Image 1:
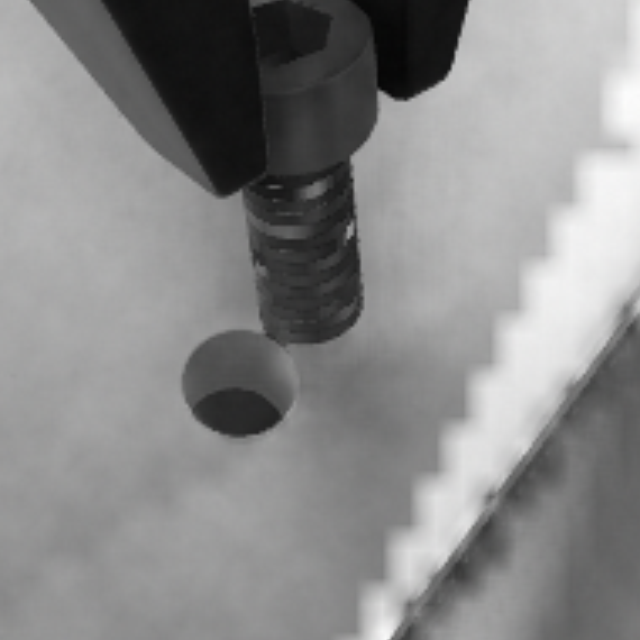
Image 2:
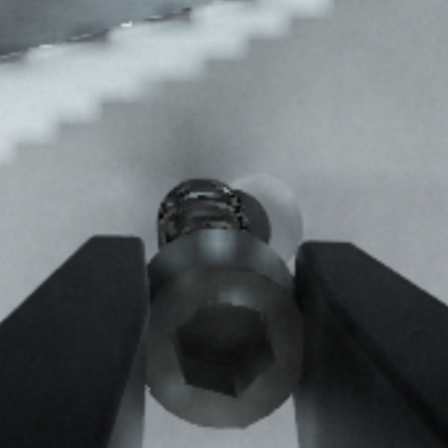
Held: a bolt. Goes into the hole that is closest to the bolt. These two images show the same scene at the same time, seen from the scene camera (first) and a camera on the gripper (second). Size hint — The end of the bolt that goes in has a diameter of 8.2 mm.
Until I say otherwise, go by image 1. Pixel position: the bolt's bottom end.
(312, 309)
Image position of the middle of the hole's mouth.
(240, 383)
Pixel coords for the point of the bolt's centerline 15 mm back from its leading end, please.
(296, 171)
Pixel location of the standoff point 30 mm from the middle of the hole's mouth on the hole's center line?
(258, 233)
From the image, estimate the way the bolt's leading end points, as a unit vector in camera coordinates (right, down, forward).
[-0.04, 0.70, 0.71]
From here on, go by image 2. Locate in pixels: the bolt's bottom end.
(200, 219)
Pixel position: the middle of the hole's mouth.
(257, 223)
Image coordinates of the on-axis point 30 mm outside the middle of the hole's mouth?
(338, 200)
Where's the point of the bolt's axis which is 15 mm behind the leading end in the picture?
(211, 279)
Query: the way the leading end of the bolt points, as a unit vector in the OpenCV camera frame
[-0.03, -0.14, 0.99]
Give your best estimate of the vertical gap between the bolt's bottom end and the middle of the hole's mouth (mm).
6.3
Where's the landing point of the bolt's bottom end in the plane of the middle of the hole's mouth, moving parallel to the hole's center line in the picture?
(189, 223)
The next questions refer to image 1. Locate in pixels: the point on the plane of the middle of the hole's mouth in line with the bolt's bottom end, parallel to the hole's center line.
(306, 338)
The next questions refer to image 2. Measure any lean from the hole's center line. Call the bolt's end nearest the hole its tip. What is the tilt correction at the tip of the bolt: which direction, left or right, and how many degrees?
Left, 6.0°
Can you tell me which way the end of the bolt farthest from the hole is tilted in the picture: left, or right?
Left
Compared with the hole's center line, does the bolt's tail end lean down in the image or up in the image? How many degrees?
22.5° down
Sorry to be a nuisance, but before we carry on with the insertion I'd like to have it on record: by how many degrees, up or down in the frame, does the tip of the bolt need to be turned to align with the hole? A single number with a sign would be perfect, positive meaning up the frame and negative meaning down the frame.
-22.5°
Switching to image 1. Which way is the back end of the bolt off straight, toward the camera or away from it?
Away from the camera, by 20.6°.
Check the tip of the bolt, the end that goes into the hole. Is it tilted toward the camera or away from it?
Toward the camera
